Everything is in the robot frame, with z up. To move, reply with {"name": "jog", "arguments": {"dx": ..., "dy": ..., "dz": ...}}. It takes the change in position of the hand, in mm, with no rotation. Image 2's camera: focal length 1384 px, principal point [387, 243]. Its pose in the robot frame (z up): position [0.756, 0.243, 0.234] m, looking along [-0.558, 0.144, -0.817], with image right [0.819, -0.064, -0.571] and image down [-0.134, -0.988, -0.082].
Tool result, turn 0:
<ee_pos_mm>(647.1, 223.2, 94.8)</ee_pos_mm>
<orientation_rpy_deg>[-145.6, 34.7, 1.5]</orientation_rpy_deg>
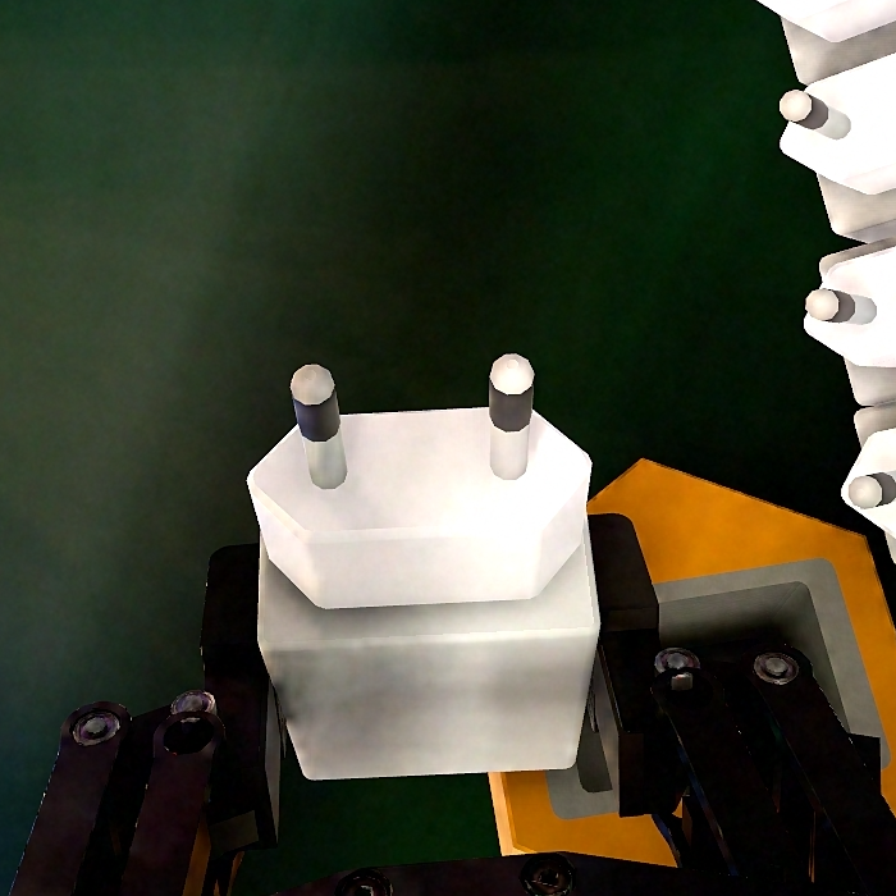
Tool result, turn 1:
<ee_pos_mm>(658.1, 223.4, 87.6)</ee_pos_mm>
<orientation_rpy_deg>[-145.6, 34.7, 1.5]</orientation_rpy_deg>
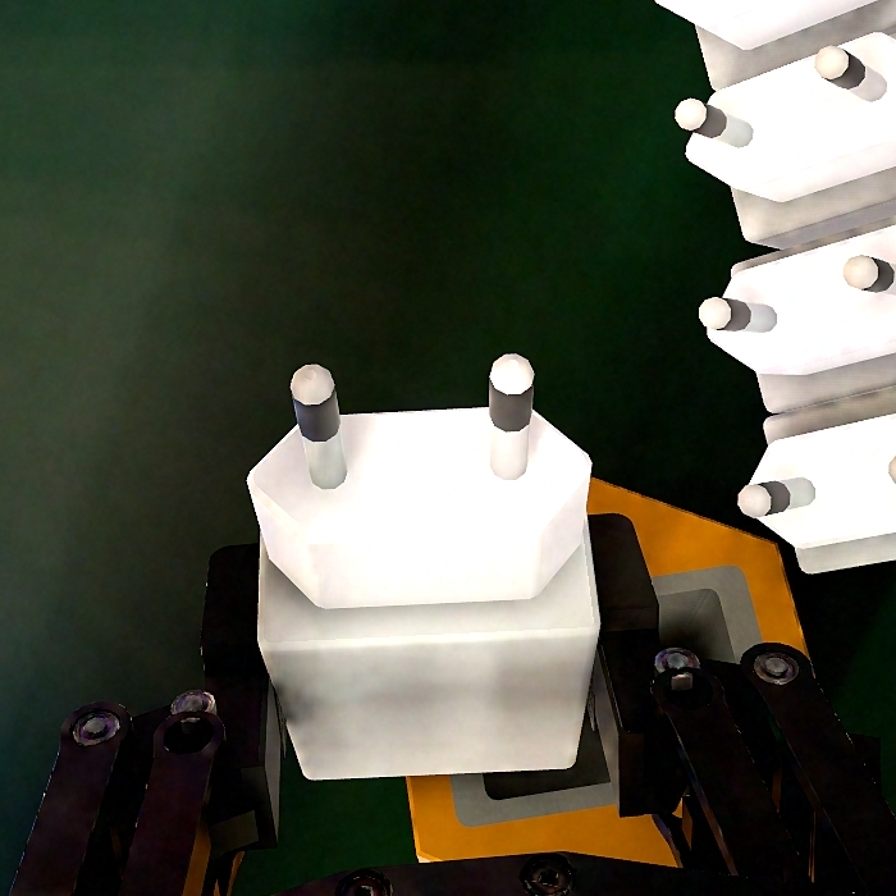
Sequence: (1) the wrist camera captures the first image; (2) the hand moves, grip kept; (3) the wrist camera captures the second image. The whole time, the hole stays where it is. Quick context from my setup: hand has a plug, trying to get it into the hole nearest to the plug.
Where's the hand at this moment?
(658.1, 223.4, 87.6)
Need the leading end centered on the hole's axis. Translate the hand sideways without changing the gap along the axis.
{"name": "jog", "arguments": {"dx": 20.2, "dy": -0.3, "dz": -13.0}}
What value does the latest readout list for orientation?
[-145.6, 34.7, 1.5]
